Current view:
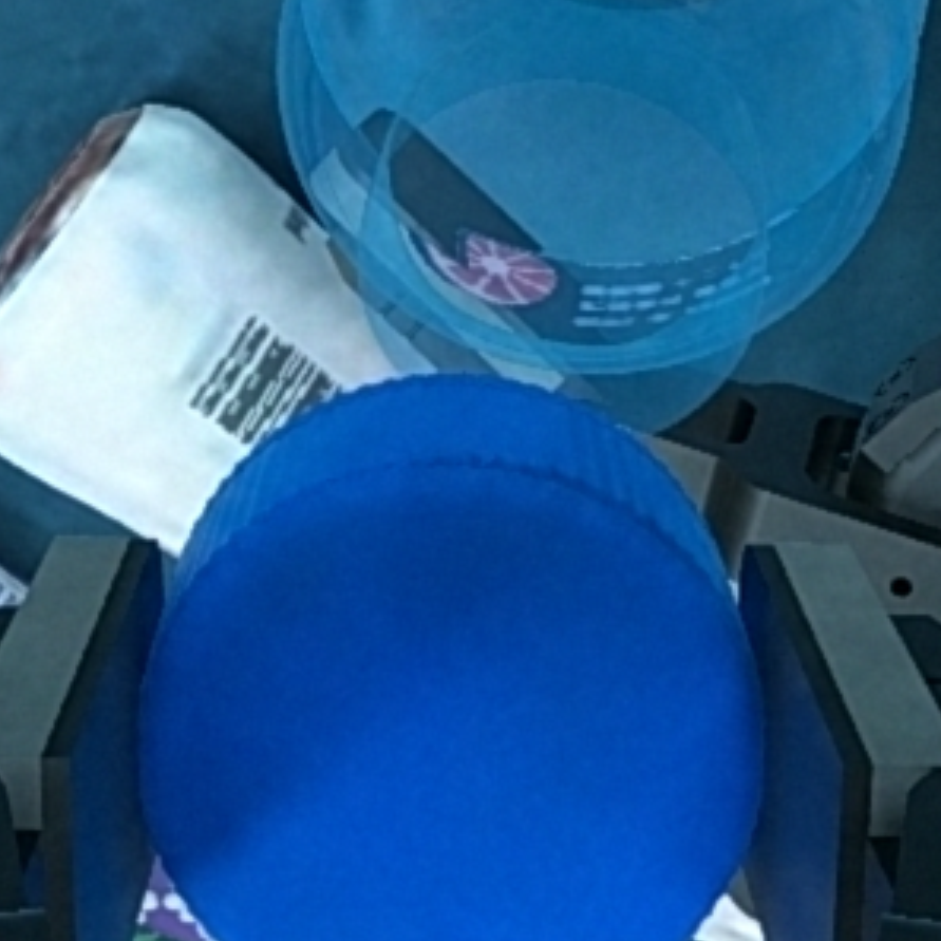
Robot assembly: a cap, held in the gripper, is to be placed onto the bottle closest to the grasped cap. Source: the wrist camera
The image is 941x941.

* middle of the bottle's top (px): (558, 273)
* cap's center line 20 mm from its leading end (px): (451, 765)
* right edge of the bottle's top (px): (763, 309)
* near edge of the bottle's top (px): (592, 81)
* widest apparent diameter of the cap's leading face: 568 px
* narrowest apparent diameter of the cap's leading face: 531 px
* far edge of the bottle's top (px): (526, 450)
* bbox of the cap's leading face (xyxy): [167, 372, 733, 902]
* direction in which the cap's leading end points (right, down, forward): [0.00, -0.22, 0.98]
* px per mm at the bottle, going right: 12.2
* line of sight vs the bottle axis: 25°
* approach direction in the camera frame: [0.11, -0.43, 0.90]
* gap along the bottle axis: 34 mm
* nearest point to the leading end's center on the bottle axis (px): (526, 481)
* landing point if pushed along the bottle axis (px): (493, 418)
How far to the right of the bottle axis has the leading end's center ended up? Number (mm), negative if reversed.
-3
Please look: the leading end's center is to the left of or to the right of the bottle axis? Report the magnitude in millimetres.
left, 3 mm
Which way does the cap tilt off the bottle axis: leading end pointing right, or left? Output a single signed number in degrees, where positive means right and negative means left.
-5
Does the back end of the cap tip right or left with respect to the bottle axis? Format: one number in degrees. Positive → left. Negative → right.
-5
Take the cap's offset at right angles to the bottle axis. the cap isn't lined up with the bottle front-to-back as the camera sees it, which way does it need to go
forward, toward the camera
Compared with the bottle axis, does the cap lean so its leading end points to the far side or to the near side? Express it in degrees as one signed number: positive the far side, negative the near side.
13
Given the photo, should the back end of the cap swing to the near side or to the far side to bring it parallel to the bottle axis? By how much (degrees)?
far side, 13°
